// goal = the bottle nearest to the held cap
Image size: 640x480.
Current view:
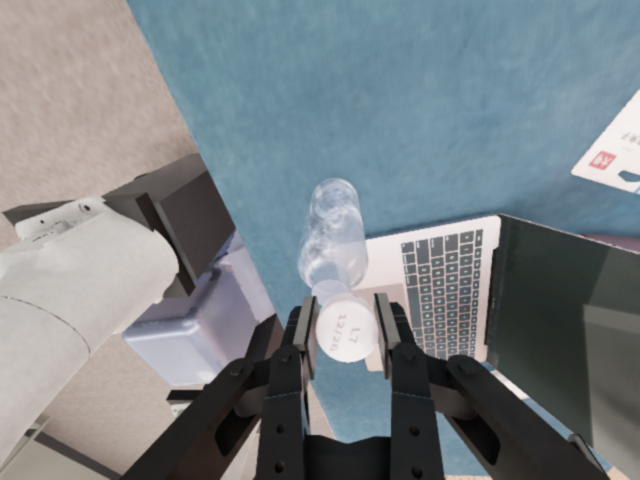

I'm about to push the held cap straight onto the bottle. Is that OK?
Not yet. Tilt the held cap's tail end 3 deg right and 31 deg away from the camera, pivoting on its leading end. Move the held cap 10 mm left and 6 mm away from the camera. Then push it straight on.
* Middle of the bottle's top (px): (330, 294)
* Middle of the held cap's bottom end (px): (346, 320)
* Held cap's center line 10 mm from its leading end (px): (346, 327)
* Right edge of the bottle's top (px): (350, 294)
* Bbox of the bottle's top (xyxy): [311, 279, 349, 307]
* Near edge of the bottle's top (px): (330, 279)
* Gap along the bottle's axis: 27 mm
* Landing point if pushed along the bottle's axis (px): (346, 288)
